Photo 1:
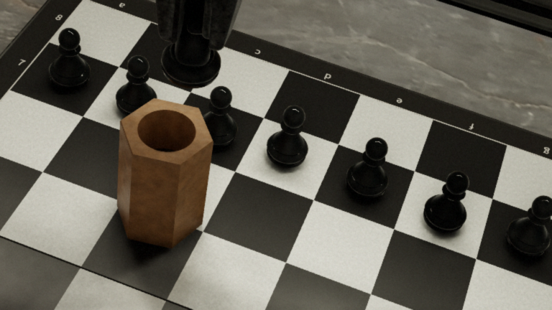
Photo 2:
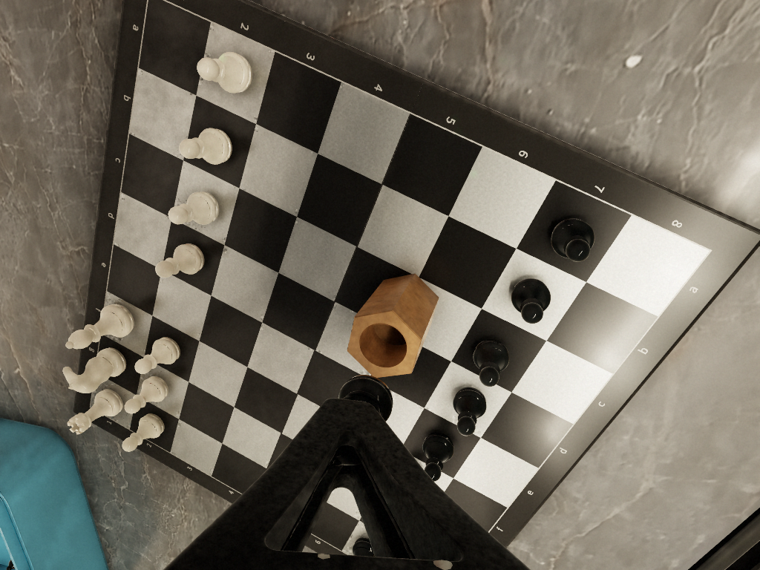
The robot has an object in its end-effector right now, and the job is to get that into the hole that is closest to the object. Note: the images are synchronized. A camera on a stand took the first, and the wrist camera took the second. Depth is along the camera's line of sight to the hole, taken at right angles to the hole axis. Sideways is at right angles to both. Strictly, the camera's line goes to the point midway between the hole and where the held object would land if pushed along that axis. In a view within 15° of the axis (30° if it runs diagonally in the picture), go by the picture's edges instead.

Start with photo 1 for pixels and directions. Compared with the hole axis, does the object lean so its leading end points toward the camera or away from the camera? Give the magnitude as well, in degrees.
1° toward
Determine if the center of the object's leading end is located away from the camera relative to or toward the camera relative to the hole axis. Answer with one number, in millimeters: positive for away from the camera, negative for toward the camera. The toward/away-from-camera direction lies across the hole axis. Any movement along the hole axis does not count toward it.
2.2
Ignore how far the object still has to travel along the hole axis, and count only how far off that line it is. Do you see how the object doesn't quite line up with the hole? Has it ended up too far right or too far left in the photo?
It's ended up too far right.
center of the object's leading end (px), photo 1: (190, 70)
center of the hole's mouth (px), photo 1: (166, 130)
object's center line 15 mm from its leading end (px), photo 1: (194, 33)
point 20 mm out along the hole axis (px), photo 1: (170, 86)
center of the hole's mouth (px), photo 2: (382, 345)
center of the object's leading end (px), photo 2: (368, 396)
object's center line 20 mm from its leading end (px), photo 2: (349, 434)
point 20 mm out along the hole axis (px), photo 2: (367, 372)
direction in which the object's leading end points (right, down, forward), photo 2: [0.26, -0.35, 0.90]
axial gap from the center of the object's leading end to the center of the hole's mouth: 25.6 mm
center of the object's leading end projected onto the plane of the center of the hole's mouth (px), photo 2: (387, 359)
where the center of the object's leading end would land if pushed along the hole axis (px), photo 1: (184, 127)
